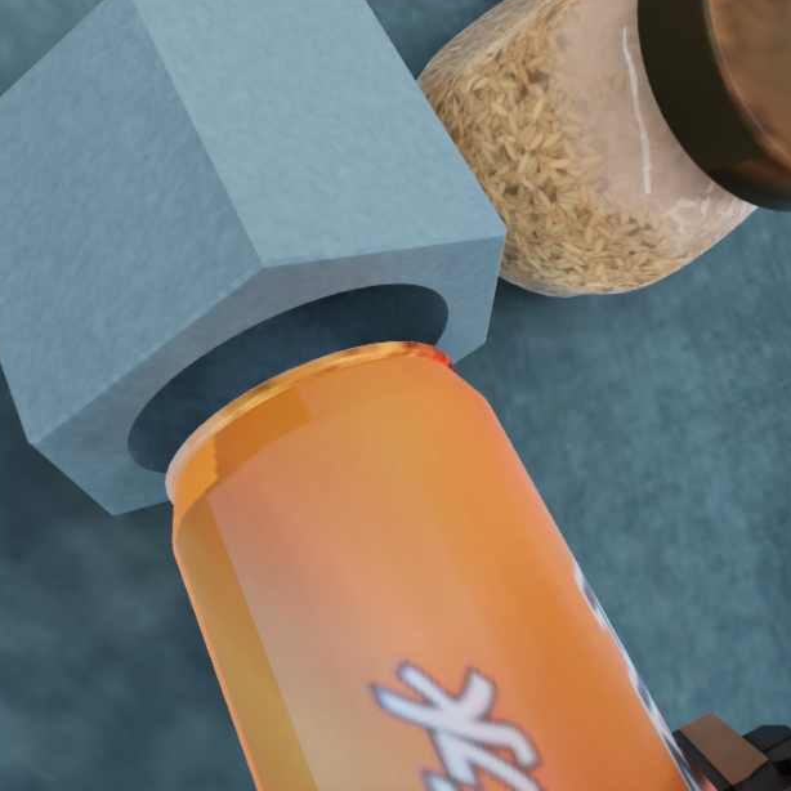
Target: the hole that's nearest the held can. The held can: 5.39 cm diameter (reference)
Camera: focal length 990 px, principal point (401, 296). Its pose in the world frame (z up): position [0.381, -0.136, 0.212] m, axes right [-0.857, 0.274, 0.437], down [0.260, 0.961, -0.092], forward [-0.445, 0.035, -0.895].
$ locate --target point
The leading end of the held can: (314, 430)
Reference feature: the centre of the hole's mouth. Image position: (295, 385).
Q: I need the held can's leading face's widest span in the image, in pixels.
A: 313 px
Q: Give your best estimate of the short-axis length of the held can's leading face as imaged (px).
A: 118 px
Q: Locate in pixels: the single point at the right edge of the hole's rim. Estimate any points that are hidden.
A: (448, 312)
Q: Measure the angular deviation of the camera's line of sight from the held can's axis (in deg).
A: 68 degrees
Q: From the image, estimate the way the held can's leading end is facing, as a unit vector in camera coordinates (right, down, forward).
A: [-0.42, -0.79, 0.45]
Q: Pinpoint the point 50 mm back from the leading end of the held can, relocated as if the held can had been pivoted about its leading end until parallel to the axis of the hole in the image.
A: (458, 731)
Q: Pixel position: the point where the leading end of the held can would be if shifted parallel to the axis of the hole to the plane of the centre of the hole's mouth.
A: (298, 396)
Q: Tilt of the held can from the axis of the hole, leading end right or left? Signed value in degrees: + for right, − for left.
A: +1
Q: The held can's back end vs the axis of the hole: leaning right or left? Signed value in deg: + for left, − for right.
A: +1
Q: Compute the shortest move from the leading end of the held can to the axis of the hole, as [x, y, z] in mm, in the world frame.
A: [1.4, -2.3, 4.4]
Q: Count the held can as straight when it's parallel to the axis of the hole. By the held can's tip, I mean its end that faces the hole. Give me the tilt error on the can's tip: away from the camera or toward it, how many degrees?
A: Away from the camera, 4°
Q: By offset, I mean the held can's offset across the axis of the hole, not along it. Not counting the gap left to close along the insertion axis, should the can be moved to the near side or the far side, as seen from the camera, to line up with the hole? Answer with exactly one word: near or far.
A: near
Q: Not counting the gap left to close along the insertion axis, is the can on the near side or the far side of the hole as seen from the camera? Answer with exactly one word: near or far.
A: far
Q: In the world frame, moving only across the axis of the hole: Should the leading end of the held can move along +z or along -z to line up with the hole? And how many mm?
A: +z, 4 mm
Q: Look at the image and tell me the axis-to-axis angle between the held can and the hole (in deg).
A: 4 degrees
